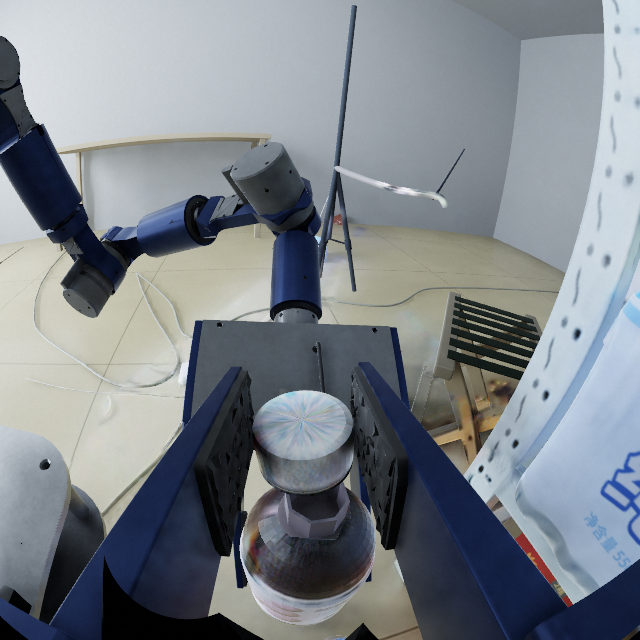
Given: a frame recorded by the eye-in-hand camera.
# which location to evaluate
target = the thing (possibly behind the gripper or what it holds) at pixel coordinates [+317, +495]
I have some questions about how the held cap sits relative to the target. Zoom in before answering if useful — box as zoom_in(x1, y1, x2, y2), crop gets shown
zoom_in(210, 380, 380, 550)
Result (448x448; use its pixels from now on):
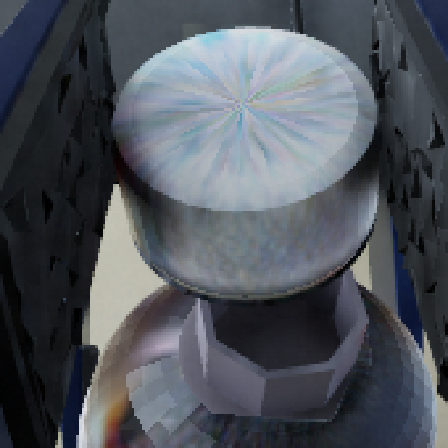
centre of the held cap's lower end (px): (251, 204)
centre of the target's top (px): (282, 305)
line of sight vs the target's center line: 30.8°
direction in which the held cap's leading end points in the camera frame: [0.03, 0.89, 0.45]
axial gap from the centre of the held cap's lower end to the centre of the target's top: 27.1 mm
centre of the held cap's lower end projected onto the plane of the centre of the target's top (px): (240, 307)
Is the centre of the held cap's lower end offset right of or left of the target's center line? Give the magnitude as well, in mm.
left, 6.2 mm
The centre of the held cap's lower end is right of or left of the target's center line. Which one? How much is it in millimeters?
left, 6.2 mm
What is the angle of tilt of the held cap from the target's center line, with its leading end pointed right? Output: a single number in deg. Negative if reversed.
7.5
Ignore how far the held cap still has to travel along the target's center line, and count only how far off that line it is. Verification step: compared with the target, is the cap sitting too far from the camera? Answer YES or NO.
NO
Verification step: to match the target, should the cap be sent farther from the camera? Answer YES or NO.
YES
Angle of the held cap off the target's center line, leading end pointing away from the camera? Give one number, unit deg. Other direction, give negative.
-1.2
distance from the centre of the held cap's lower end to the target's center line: 6.4 mm
